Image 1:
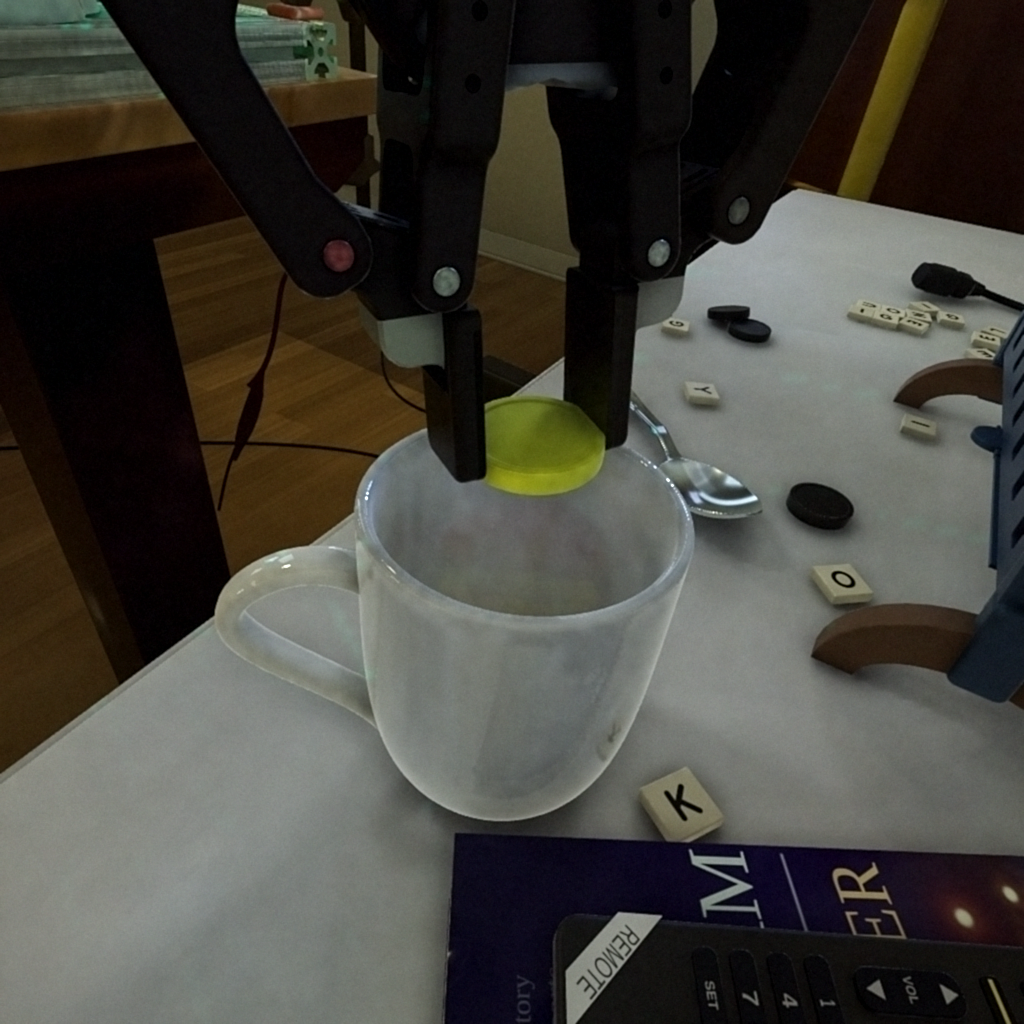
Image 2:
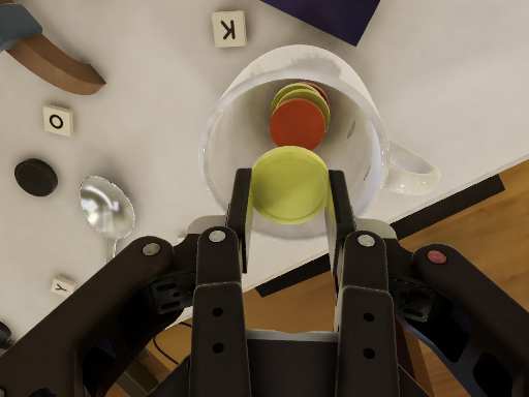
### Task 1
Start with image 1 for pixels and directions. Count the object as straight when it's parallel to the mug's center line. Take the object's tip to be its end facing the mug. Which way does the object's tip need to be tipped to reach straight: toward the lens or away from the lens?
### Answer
Toward the lens, by 2°.

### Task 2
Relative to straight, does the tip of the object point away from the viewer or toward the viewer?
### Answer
away

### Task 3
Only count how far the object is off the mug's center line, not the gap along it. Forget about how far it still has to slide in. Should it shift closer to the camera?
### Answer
Yes

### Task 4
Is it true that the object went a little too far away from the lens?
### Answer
Yes

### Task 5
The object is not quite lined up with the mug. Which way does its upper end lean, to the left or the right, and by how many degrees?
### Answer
To the left, 3°

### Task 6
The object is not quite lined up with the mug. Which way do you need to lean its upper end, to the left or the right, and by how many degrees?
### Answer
To the right, 3°

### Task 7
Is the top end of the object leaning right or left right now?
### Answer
Left
